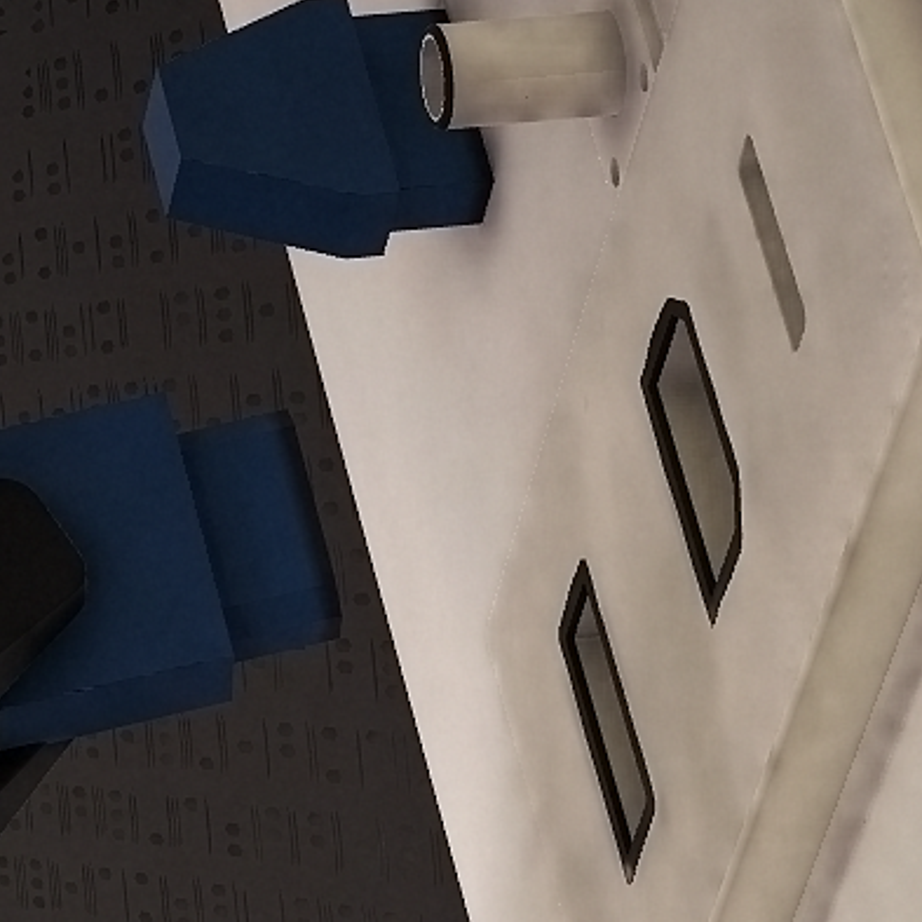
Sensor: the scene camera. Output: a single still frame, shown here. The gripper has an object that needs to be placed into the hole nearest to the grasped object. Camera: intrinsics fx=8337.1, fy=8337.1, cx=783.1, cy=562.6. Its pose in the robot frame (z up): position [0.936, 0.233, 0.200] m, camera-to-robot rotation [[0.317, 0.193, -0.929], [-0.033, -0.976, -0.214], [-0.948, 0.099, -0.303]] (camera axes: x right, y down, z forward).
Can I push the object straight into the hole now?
No. Swing the object's rear end 7° up in the image and 9° toward the camera, pivoting on its leading end. Twist it 15° counterclockwise, as seen from its rear end. Shift the object 3 mm up in the image and 3 mm toward the camera. Then push it straight in.

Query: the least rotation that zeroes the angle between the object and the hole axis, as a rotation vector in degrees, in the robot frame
[-9, 7, 0]

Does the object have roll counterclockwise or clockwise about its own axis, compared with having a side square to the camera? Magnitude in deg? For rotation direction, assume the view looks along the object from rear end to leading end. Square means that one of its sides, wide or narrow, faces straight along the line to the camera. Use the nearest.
Counterclockwise, 17°

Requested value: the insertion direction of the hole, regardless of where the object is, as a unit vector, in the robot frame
[0.00, 0.00, -1.00]

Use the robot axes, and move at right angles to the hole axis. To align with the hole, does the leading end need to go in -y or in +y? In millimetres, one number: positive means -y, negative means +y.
-3
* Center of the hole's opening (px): (694, 447)
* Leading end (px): (314, 519)
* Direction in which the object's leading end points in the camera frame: [0.96, -0.23, 0.15]
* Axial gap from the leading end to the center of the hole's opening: 29 mm
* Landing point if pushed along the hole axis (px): (686, 481)
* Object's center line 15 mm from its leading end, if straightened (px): (117, 539)
